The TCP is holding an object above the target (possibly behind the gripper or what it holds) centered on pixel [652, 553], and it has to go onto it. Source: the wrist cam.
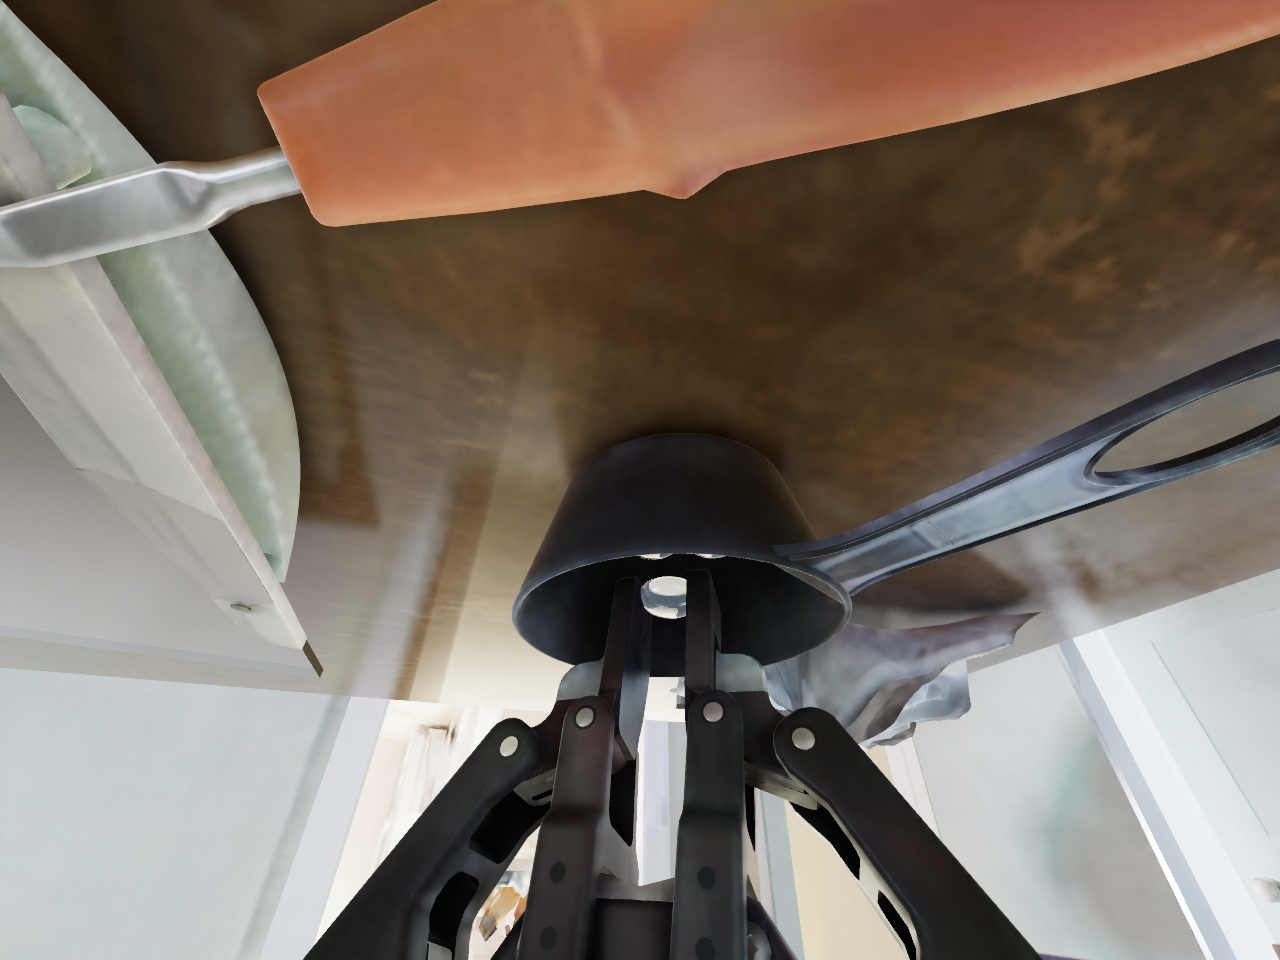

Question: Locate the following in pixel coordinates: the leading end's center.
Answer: (669, 586)

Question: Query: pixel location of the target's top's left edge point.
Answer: (635, 554)

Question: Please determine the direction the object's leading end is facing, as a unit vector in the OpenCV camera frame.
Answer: [0.04, -0.79, 0.62]

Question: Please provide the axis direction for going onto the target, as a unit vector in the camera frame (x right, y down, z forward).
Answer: [0.02, -0.80, 0.60]

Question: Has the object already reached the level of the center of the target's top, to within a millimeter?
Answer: no

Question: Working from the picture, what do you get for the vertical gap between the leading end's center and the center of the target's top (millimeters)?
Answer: 13 mm

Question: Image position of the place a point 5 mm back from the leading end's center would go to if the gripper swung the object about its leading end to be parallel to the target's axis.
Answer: (669, 601)

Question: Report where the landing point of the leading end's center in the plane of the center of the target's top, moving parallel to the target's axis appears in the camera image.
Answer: (668, 550)

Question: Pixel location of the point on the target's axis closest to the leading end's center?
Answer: (652, 589)

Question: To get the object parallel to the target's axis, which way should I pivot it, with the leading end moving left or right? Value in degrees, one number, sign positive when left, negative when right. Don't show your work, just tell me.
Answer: 1.0

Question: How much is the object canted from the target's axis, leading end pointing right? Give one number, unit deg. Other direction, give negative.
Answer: 1.0

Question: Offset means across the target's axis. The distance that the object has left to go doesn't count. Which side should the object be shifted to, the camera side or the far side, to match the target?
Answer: The far side, 2 mm.

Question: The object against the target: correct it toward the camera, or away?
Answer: away

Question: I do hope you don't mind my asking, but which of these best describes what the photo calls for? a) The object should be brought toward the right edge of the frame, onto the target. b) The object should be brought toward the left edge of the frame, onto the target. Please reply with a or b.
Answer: b

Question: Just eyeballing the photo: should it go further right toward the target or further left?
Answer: It should go further left.
